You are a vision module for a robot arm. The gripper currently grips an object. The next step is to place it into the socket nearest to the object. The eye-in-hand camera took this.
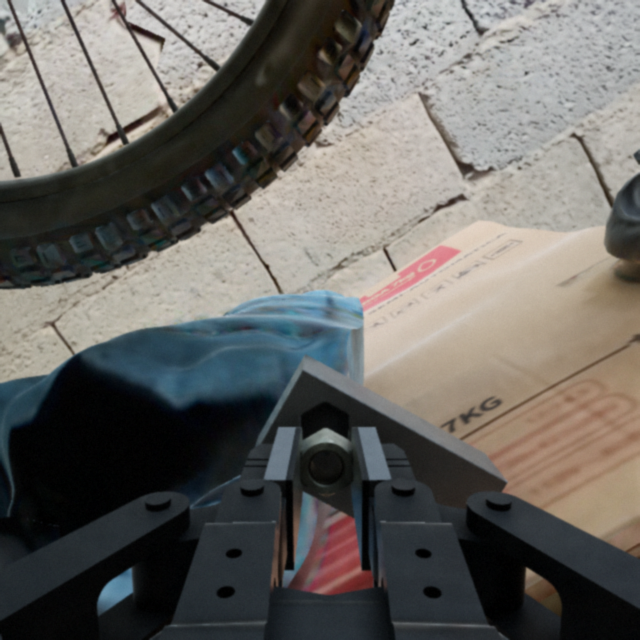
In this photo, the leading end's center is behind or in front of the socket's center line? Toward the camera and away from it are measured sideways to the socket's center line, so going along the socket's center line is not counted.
in front
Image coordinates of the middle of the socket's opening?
[324, 428]
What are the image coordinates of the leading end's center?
[325, 454]
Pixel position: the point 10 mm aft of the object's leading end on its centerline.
[326, 467]
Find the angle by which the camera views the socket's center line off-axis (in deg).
19°
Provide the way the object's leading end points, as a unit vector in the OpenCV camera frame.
[0.00, -0.08, 1.00]
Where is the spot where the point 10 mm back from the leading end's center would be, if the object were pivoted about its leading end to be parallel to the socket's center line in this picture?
[326, 468]
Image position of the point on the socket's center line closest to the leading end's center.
[325, 461]
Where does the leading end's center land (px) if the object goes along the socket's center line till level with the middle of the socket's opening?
[325, 423]
